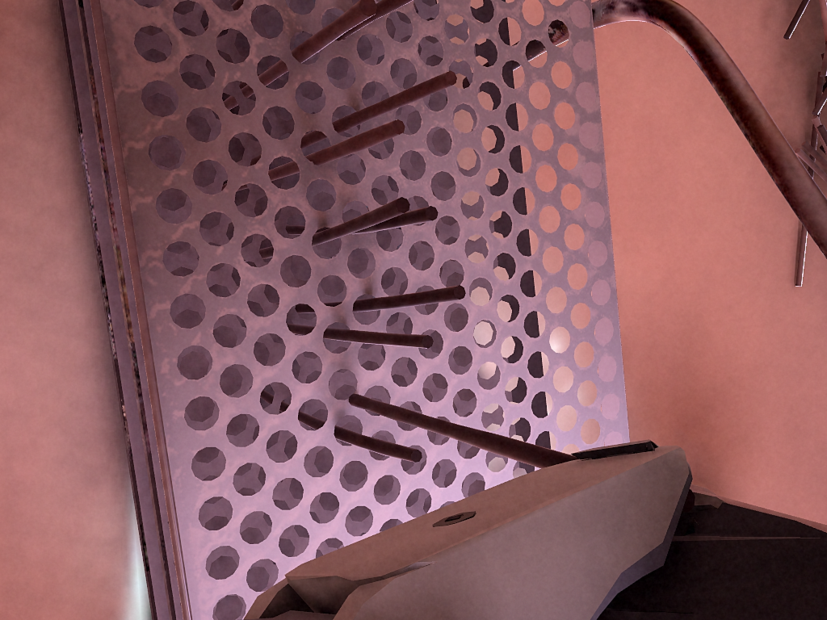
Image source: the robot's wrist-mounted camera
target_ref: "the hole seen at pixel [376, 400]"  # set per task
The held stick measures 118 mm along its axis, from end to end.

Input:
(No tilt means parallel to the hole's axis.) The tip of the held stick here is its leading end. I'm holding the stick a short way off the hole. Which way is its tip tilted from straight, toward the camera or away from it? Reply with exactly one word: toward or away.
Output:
away

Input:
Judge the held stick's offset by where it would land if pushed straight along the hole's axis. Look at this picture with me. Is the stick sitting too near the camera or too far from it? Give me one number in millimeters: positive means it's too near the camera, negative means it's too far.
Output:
+6.5 mm

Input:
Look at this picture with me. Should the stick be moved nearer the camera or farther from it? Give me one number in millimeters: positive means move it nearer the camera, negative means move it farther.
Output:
-6.5 mm

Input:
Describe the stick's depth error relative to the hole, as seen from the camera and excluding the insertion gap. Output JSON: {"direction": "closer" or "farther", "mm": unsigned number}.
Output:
{"direction": "closer", "mm": 6.5}
